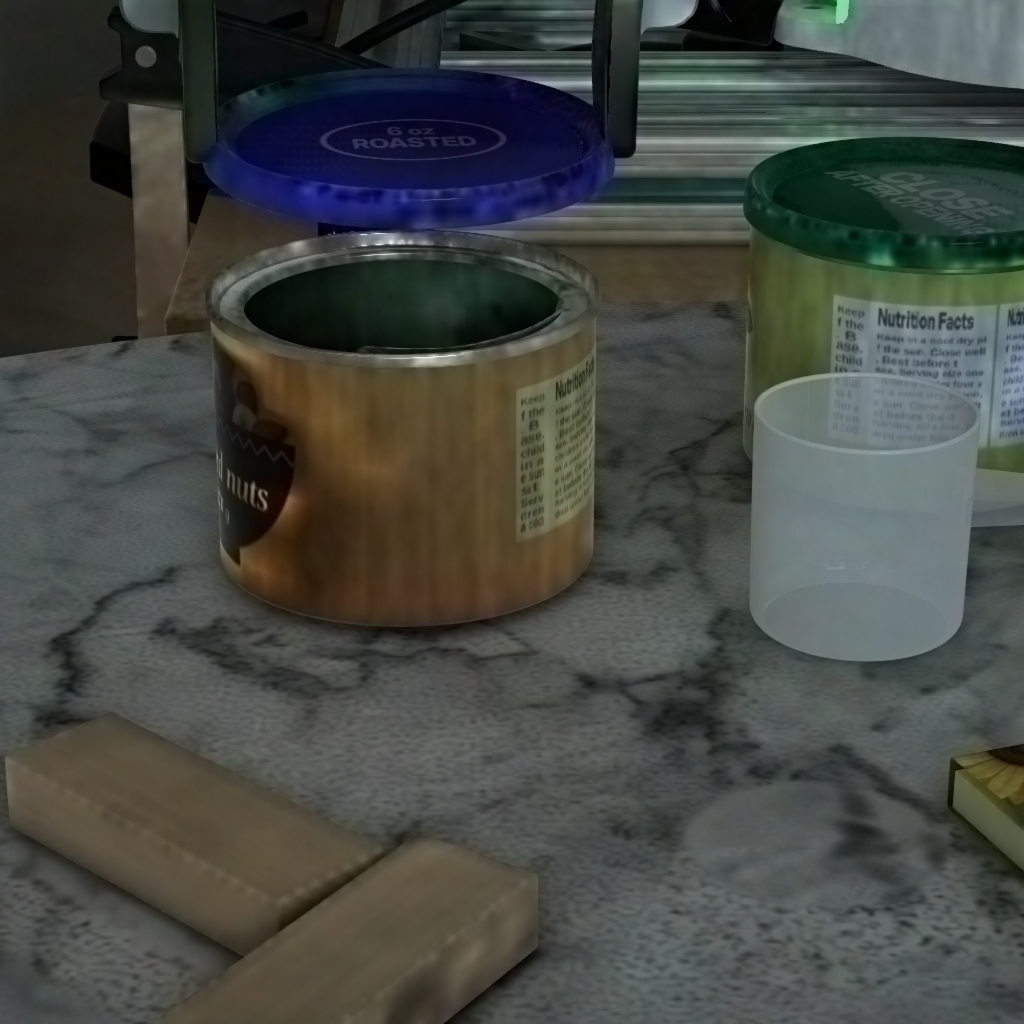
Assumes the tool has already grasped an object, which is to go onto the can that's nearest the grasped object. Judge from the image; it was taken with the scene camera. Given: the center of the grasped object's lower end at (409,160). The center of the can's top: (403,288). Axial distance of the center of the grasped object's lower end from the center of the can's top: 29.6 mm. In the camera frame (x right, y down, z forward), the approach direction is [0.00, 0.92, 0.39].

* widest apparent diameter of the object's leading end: 411 px
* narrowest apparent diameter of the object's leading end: 130 px
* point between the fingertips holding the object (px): (409,201)
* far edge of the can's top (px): (402,228)
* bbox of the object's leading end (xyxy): [202, 99, 614, 230]
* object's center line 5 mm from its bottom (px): (409,137)
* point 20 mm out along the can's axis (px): (401,199)
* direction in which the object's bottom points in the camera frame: [-0.02, 0.90, 0.43]
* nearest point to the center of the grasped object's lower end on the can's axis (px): (401,155)
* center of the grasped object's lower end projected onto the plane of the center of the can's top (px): (411,293)
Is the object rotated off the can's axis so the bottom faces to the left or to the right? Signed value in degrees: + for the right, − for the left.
-1
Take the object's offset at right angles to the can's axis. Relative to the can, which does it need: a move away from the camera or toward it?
away
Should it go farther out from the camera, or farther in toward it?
Farther out from the camera, 4.0 mm.
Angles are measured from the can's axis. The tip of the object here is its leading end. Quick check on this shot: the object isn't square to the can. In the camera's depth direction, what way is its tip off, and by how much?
Away from the camera, 2°
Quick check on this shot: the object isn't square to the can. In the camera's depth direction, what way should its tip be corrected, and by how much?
Toward the camera, 2°
